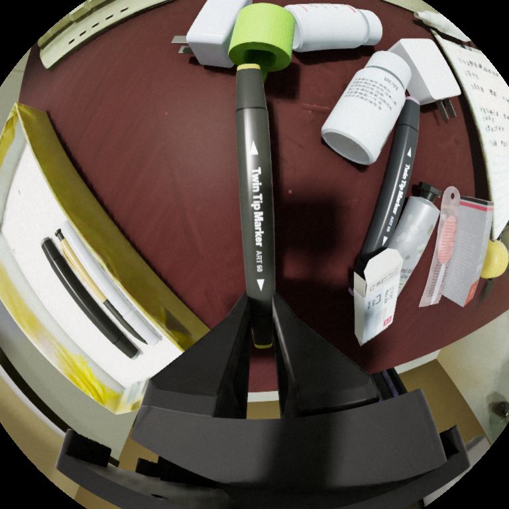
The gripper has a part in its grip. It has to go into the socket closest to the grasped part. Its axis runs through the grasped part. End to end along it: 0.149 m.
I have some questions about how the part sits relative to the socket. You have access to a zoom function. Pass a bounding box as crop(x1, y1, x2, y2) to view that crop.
crop(190, 20, 340, 170)
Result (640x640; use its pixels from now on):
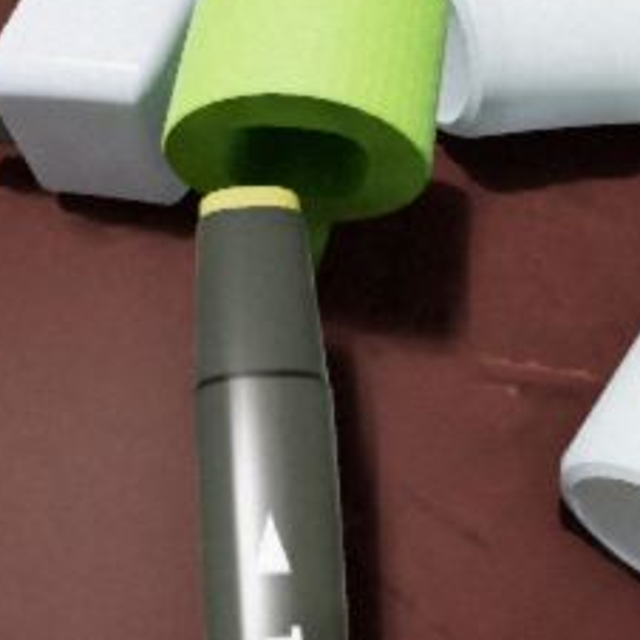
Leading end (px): (249, 207)
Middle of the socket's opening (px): (295, 163)
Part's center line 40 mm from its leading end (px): (269, 521)
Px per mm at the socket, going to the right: 9.2
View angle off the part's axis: 58°
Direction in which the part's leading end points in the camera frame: [-0.06, -0.95, -0.32]
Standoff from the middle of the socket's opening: 4.8 mm
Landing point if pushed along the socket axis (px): (255, 175)
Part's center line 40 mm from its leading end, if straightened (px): (200, 522)
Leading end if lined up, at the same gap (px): (289, 196)
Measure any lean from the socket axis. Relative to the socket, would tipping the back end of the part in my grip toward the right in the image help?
No
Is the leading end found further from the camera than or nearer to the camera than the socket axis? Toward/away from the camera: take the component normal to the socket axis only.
Further
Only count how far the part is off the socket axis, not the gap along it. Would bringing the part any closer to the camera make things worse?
No
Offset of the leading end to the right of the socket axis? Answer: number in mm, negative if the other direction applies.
-4.1
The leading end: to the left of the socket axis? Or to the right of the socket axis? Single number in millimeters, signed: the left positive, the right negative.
4.1
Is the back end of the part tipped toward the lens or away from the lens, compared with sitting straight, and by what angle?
Toward the lens, 2°
